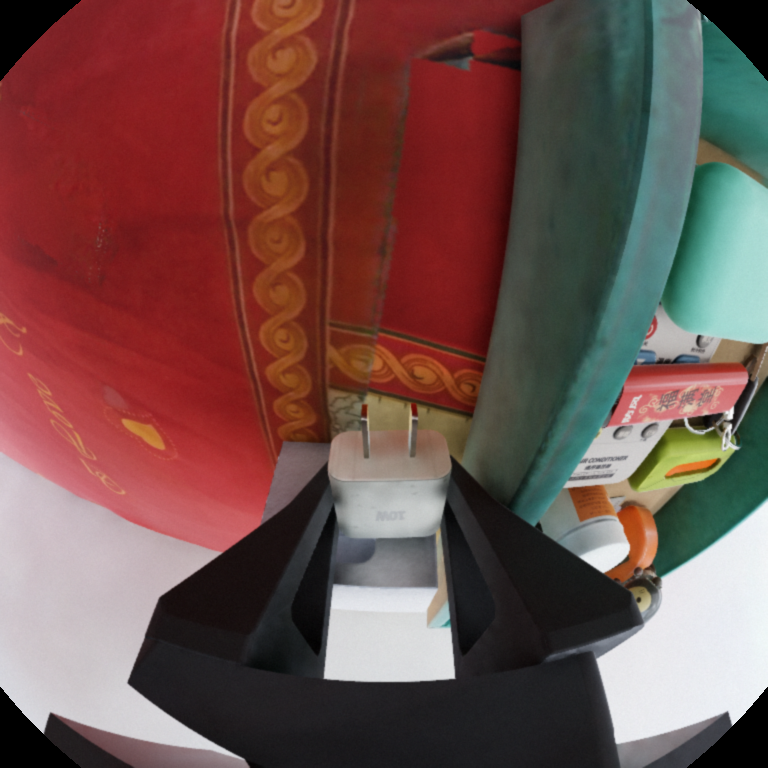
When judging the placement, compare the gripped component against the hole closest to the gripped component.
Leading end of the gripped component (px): [389, 514]
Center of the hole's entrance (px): [326, 533]
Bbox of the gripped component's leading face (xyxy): [338, 490, 439, 539]
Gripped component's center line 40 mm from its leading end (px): [389, 427]
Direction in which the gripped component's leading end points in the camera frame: [0.01, 0.84, 0.54]
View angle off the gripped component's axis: 35 degrees
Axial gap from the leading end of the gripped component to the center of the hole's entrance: 5.4 mm
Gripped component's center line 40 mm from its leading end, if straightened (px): [387, 444]
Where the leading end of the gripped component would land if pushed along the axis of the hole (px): [389, 520]
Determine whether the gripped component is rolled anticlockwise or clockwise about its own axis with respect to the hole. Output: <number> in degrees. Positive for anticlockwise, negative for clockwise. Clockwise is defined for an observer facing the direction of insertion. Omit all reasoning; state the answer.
3
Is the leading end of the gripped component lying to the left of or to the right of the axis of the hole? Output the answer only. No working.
Right
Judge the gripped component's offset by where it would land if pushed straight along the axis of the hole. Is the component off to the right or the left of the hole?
It's off to the right.
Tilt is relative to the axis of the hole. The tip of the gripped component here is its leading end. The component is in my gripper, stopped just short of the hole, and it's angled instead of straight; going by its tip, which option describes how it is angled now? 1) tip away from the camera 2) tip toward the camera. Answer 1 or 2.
2
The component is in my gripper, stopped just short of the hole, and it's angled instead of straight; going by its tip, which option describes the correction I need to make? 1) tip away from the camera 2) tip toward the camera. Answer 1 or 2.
1
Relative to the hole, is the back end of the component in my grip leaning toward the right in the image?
Yes
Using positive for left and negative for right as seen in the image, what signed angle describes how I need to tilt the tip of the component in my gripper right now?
-3°
